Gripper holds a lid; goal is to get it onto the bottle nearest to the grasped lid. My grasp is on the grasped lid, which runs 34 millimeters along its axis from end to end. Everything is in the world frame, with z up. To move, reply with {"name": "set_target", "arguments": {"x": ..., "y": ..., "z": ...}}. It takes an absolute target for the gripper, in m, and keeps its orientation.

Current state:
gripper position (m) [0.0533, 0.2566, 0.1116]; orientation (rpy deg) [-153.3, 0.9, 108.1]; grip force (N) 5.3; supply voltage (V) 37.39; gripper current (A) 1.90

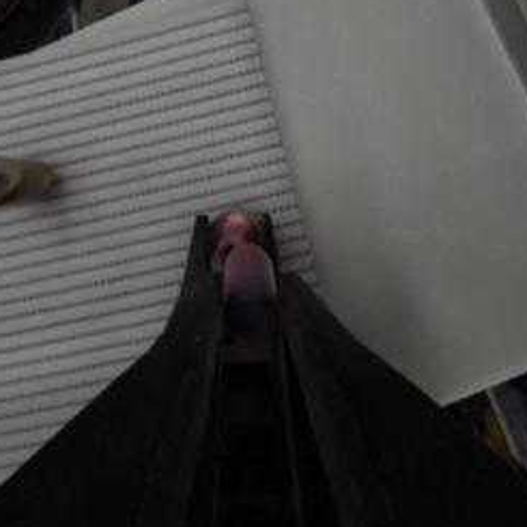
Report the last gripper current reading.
1.90 A
